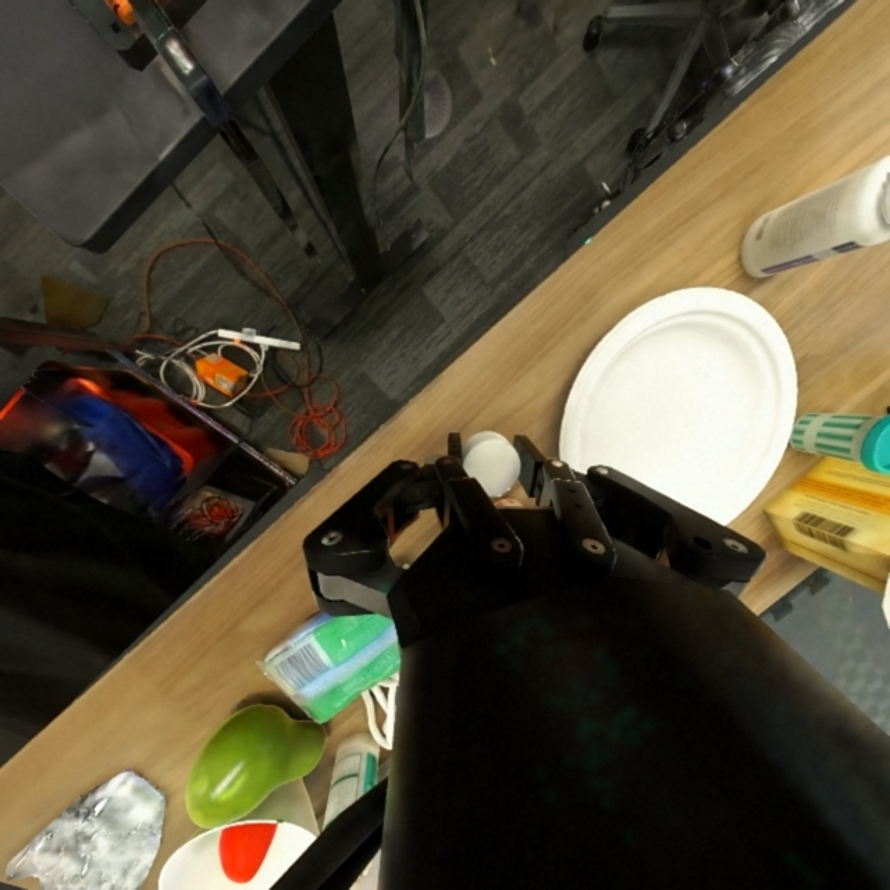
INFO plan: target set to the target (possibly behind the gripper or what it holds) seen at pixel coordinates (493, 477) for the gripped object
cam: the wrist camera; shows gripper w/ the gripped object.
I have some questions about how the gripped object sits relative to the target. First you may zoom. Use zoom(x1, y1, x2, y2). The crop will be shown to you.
zoom(390, 370, 540, 520)
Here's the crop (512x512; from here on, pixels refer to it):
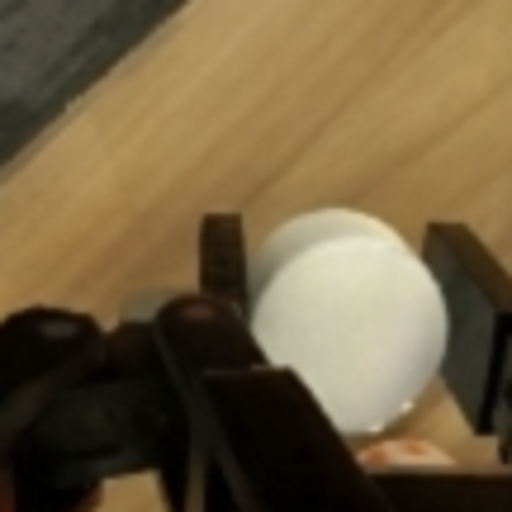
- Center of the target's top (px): (356, 366)
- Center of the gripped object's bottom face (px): (330, 297)
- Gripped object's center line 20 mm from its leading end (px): (350, 337)
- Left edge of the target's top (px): (281, 370)
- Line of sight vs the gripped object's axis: 21.0 degrees
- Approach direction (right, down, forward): [-0.14, -0.22, 0.96]
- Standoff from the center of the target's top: 9.7 mm
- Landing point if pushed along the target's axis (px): (315, 284)
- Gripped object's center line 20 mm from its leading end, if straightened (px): (366, 331)
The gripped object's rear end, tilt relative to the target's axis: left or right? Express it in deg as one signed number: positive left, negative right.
7.0
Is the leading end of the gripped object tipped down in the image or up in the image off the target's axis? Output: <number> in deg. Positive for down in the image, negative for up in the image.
-3.1
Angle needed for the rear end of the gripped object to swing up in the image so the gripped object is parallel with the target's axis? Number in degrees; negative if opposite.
3.1
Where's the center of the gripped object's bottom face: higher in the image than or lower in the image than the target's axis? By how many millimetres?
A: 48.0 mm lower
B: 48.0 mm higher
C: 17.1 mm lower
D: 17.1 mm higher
D
